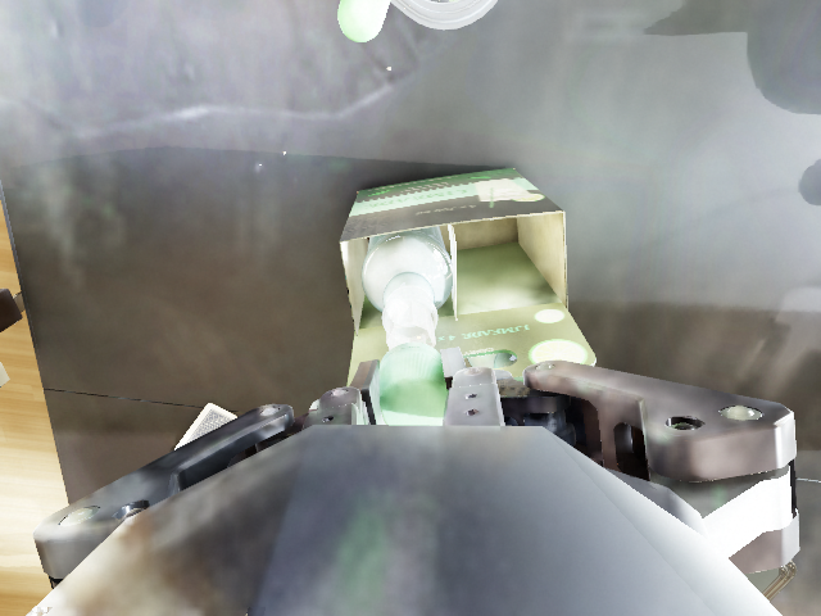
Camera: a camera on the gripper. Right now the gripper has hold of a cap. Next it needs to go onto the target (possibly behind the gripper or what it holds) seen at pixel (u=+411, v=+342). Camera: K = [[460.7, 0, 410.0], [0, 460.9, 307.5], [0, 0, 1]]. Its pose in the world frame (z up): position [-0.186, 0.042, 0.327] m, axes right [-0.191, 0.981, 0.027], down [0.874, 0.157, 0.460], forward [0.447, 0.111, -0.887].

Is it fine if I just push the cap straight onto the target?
Yes. It's lined up and straight, so push it straight on.
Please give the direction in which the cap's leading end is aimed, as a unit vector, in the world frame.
[0.00, -0.02, -1.00]
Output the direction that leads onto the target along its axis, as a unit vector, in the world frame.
[0.00, 0.00, -1.00]
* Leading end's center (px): [412, 369]
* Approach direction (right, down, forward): [-0.03, -0.46, 0.89]
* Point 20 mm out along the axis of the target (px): [412, 370]
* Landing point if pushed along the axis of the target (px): [410, 343]
